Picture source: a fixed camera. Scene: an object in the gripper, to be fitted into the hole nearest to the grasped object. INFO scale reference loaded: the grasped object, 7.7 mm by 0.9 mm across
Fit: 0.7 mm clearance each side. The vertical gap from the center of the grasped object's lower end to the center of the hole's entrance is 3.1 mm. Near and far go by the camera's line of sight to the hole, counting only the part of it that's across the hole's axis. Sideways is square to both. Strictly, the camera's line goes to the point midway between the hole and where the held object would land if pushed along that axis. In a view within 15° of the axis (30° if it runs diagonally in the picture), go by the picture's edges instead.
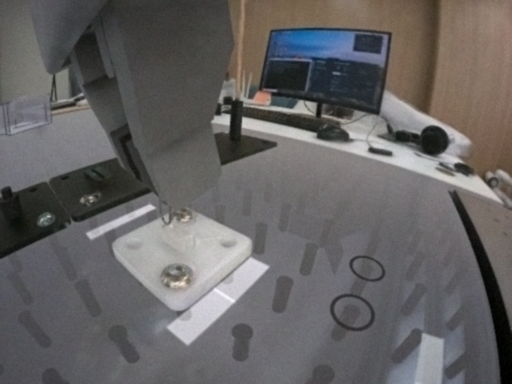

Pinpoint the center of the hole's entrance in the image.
(178, 228)

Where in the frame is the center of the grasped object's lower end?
(165, 224)

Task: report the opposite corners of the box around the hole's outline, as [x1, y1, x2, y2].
[167, 222, 190, 235]

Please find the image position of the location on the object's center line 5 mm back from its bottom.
(165, 211)

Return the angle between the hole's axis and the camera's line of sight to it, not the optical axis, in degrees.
56

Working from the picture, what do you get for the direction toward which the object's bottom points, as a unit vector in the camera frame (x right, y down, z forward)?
[-0.14, 0.92, 0.36]

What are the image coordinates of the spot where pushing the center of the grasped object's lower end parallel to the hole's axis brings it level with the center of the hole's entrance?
(166, 231)

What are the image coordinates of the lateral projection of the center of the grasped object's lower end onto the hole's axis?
(177, 221)

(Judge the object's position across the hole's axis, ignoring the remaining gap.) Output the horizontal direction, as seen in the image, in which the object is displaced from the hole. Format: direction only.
left

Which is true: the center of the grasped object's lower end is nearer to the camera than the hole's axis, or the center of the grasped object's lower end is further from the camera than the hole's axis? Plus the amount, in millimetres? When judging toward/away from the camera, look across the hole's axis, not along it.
1.2 mm nearer

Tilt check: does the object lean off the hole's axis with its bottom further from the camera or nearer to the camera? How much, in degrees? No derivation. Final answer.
2° nearer

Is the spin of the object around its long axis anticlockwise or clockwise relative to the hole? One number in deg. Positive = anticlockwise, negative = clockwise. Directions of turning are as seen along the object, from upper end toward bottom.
-9

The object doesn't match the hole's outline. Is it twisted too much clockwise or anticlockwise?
clockwise
